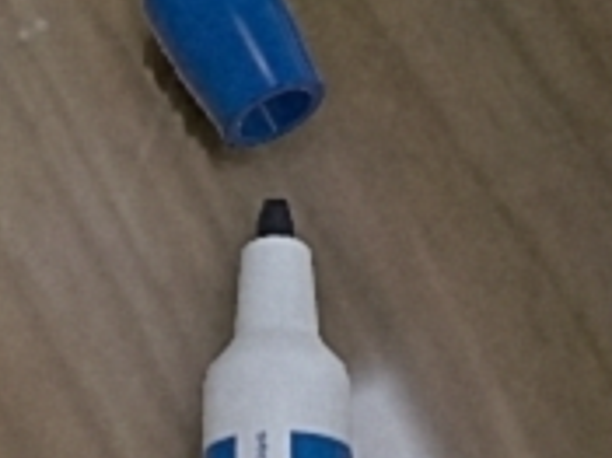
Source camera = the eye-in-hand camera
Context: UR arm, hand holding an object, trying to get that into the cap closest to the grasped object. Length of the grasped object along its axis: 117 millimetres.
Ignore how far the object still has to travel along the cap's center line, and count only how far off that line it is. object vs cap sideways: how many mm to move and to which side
5.6 mm, right
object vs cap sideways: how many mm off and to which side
5.6 mm, left
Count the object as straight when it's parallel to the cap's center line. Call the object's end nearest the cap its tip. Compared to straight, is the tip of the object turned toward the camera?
No
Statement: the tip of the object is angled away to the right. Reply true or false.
true
